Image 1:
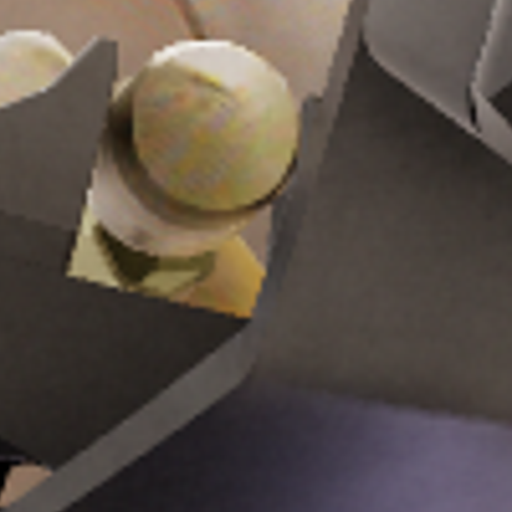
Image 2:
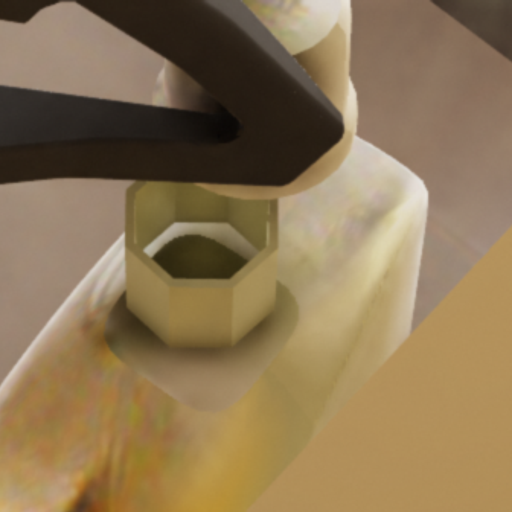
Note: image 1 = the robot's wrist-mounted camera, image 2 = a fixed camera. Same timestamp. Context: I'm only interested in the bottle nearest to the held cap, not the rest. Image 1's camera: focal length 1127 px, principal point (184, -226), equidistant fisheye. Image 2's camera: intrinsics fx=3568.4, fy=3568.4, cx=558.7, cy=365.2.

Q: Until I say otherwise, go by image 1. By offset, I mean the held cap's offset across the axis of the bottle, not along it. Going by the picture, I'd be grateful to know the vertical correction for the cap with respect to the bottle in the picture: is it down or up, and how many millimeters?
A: Down, 10.4 mm

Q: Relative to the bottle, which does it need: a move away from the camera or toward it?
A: away

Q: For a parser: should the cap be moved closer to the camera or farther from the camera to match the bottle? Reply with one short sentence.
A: It should be moved farther from the camera.

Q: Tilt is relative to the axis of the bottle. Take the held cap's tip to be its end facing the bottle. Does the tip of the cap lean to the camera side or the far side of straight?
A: It leans to the far side, by 10°.

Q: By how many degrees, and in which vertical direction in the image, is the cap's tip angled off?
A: 7° down

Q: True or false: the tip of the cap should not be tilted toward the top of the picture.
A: False

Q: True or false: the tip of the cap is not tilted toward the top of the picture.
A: True
